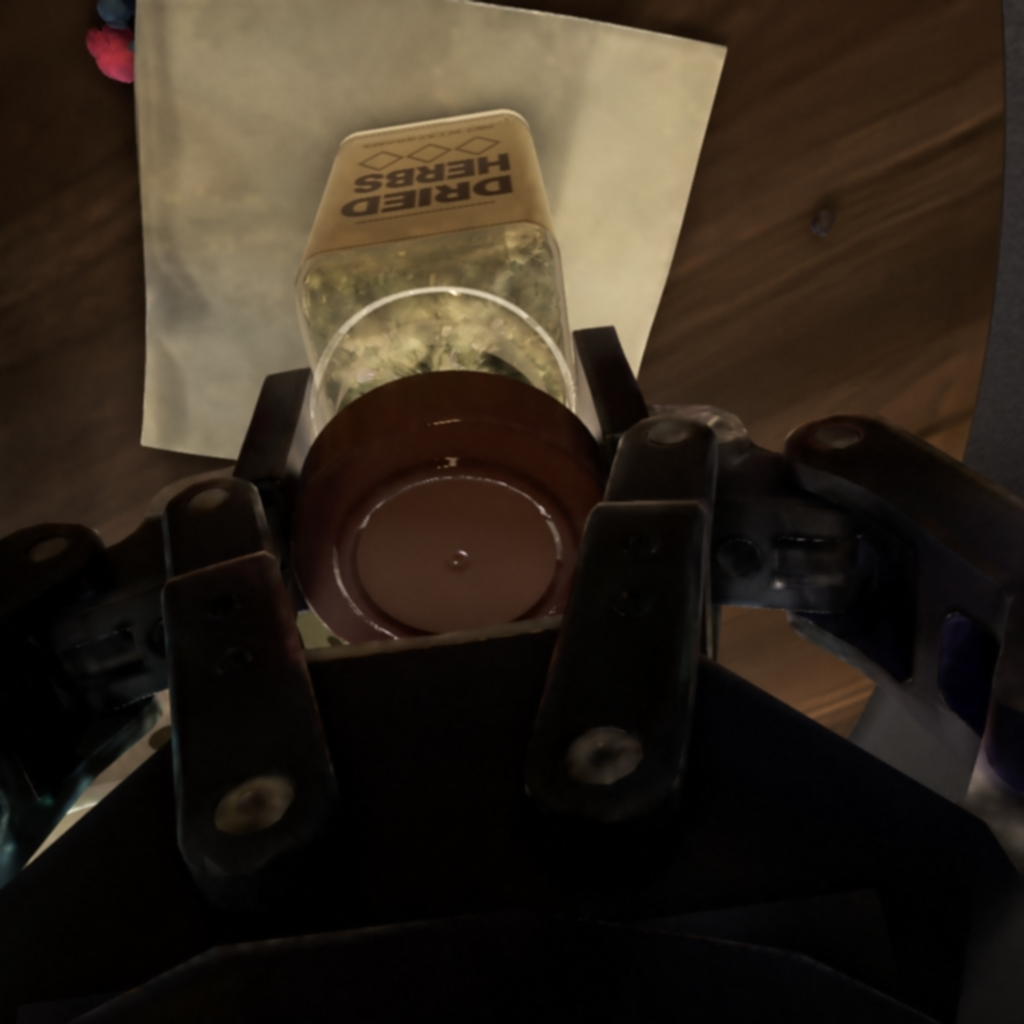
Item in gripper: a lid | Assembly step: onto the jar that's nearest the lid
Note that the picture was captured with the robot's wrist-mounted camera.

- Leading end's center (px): (456, 506)
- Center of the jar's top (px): (444, 445)
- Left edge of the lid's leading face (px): (298, 508)
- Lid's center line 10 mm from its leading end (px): (457, 549)
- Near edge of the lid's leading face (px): (456, 368)
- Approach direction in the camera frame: [-0.05, -0.56, 0.83]
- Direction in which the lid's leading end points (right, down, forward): [-0.06, -0.59, 0.80]
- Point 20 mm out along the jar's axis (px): (443, 524)
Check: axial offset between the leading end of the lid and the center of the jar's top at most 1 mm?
No
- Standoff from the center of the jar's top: 5.0 mm
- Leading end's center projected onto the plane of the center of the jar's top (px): (455, 487)
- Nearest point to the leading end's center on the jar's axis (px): (443, 463)
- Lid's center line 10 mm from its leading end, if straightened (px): (456, 547)
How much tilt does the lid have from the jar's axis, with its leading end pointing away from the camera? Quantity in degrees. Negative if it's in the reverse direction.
-2.3
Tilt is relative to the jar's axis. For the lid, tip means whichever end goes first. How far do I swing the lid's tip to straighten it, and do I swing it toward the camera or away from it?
2.3°, away from the camera
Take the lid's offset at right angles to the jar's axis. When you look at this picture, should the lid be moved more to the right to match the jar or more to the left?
left
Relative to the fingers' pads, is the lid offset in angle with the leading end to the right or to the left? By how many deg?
Right, 0.8°
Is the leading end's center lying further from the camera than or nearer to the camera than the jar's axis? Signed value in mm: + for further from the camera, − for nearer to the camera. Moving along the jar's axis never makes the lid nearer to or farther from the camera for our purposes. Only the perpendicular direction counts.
7.2
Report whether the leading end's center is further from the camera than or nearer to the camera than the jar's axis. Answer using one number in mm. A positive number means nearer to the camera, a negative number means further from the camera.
-7.2
